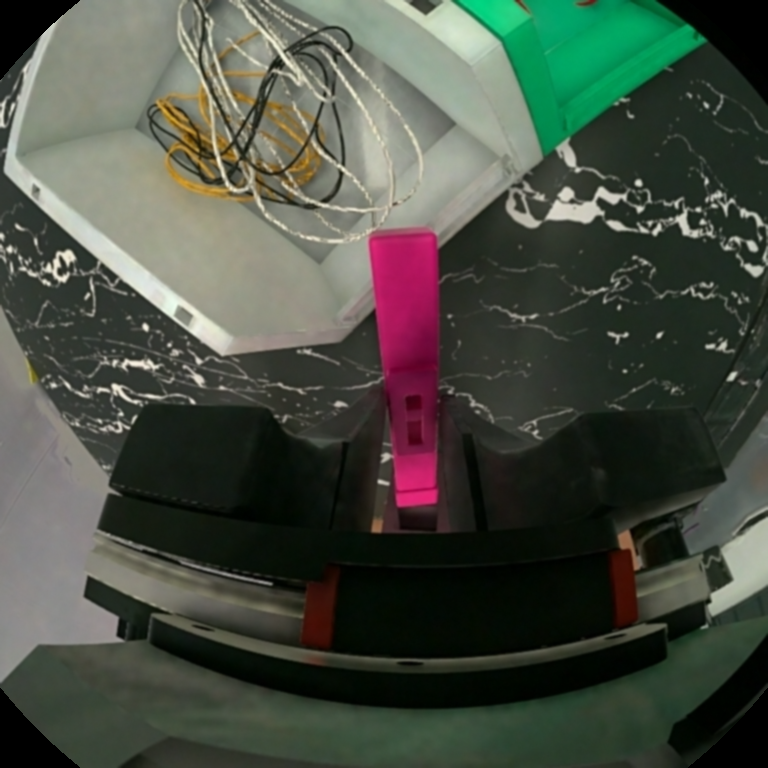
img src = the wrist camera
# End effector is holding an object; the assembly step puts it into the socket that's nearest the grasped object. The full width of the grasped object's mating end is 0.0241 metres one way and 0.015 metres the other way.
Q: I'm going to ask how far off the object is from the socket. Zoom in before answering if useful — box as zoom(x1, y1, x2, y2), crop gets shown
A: zoom(300, 380, 500, 580)
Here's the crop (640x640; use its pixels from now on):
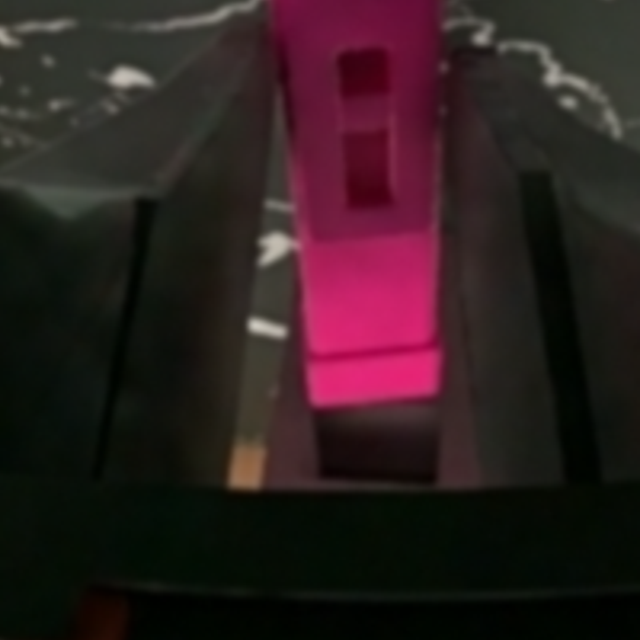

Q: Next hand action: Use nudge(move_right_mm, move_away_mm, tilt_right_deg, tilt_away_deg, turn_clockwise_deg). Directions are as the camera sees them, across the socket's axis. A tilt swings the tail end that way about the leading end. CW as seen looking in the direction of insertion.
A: nudge(-0.5, -5.5, -1, 0, 11)

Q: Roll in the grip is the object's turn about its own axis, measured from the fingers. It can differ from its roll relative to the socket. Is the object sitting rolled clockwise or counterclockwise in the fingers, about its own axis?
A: Counterclockwise

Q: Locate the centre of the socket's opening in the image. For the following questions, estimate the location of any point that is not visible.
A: (372, 441)

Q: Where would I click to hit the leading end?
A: (371, 369)

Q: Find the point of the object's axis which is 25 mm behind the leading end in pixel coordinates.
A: (369, 295)

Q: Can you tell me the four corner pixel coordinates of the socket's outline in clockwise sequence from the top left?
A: (309, 397), (444, 405), (438, 487), (297, 477)

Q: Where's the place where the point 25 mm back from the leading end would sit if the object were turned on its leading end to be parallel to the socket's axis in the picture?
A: (368, 295)

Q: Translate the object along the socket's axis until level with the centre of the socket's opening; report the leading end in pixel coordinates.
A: (373, 418)
